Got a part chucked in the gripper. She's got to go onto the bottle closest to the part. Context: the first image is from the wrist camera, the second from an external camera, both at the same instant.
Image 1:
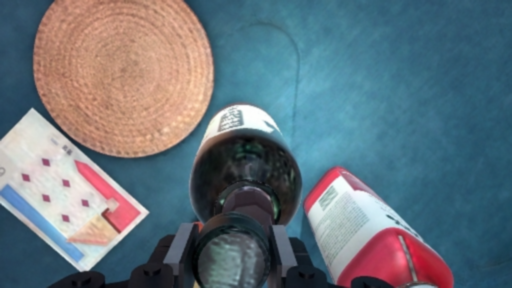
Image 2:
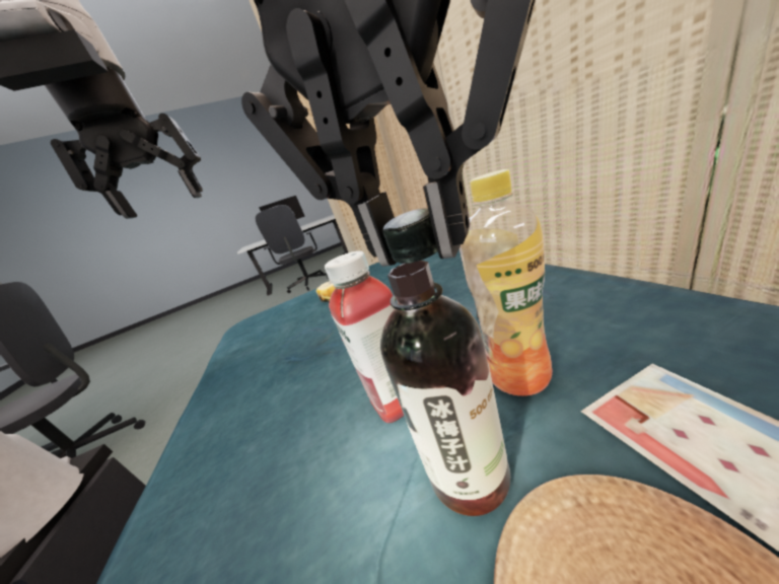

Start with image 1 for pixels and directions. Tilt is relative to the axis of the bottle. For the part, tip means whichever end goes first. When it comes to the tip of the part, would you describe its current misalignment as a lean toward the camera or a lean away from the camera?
Away

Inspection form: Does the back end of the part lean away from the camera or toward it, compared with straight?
The back end leans 7° toward the camera.

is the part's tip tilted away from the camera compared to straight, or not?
yes

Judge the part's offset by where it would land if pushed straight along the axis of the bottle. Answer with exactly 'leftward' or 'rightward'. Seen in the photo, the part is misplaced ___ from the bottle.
leftward

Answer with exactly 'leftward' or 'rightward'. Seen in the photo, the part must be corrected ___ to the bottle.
rightward

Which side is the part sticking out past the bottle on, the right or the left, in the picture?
left

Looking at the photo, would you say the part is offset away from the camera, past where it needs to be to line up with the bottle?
Yes
